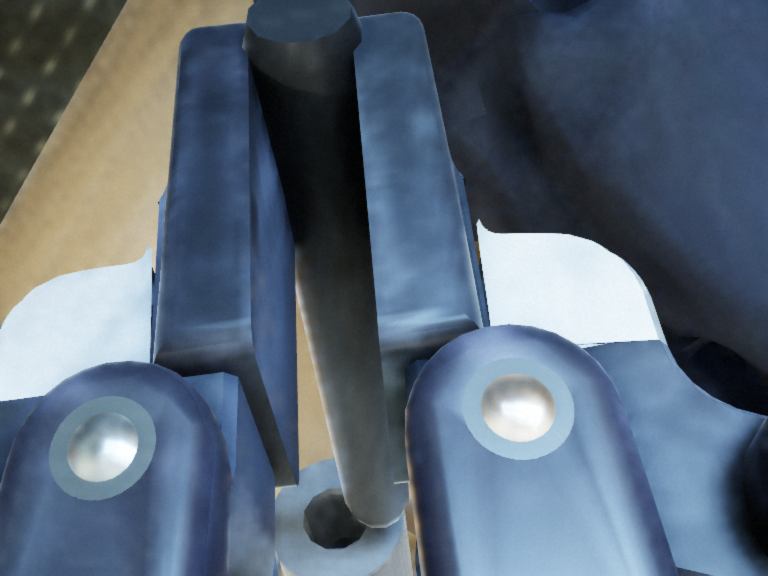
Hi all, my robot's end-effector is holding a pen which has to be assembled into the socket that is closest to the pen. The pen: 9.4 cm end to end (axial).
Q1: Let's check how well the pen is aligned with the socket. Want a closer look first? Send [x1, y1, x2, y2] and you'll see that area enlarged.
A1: [280, 326, 530, 576]
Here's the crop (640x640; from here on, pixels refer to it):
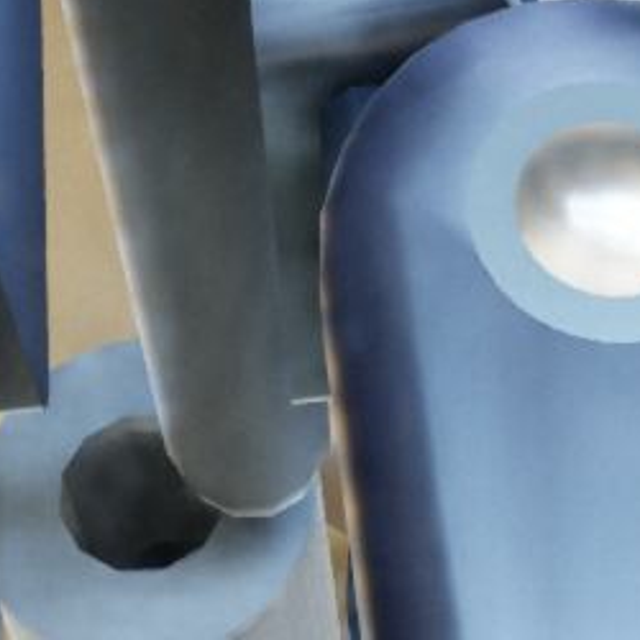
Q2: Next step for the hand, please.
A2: Shift the pen 0.8 cm left and 0.3 cm away from the camera. Then push it straight in.
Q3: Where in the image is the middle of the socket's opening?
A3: [143, 490]
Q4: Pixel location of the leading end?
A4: [252, 455]
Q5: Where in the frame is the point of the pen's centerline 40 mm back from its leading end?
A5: [198, 119]
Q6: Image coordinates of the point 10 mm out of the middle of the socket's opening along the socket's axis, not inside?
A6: [124, 425]
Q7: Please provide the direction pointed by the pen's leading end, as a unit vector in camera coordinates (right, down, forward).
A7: [0.07, 0.64, 0.76]
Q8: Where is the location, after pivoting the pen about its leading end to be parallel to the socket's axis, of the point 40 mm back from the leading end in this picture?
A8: [187, 112]
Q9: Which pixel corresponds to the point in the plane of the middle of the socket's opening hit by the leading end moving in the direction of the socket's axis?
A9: [262, 504]
